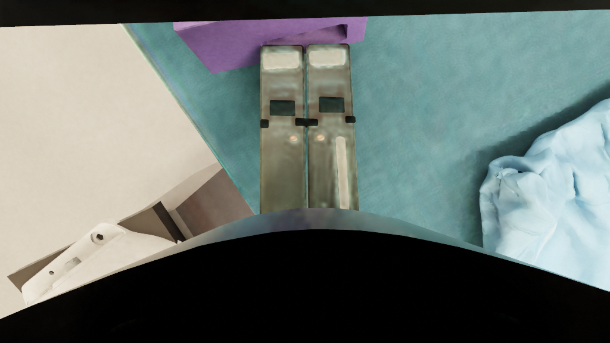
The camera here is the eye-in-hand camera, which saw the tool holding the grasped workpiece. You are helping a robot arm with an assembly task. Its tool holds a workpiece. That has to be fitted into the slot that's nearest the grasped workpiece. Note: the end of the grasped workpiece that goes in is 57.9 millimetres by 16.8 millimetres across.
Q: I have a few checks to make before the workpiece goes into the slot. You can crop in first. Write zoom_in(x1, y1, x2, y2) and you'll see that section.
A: zoom_in(240, 0, 530, 290)
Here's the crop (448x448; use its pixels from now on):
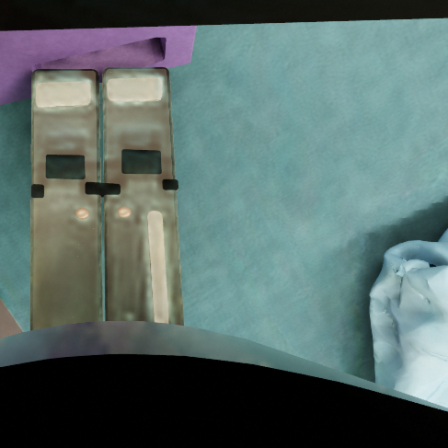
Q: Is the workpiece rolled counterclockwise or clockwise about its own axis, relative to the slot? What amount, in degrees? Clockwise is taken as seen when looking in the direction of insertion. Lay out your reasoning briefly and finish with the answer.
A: Across its leading end, its midline runs from [35, 77] to [166, 75]
Matched to the slot, that would run from [36, 81] to [166, 71]
So it's rolled about 5° clockwise
Final answer: 5° clockwise
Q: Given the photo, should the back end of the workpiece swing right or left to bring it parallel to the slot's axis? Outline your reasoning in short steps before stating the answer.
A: Leading end at [100, 76]
50 mm back along its center line: [102, 187]
If it were straight, that would be at [120, 185]
The difference has a component of 18.9 px left
At about 2.44 px/mm, that's 18.9 / 2.44 = 7.7 mm
Its back end leans asin(7.7 / 50) = 9° that way, so its leading end points right
Final answer: right
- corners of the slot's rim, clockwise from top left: [29, 65], [166, 34], [164, 61], [39, 89]
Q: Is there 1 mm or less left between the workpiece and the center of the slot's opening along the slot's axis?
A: no
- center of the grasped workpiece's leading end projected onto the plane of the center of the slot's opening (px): [97, 60]
